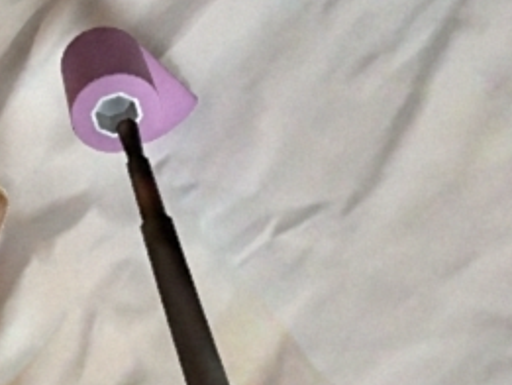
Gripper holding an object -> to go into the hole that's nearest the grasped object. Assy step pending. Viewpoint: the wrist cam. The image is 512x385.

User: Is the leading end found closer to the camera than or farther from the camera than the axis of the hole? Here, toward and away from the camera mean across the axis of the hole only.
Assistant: Farther

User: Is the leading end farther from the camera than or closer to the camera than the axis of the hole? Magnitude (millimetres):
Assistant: Farther, 2 mm
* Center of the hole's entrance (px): (116, 115)
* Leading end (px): (126, 126)
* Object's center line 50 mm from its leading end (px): (159, 234)
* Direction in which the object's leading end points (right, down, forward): [-0.26, -0.47, 0.84]
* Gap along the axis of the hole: 4 mm
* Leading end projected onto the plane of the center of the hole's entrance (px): (124, 119)
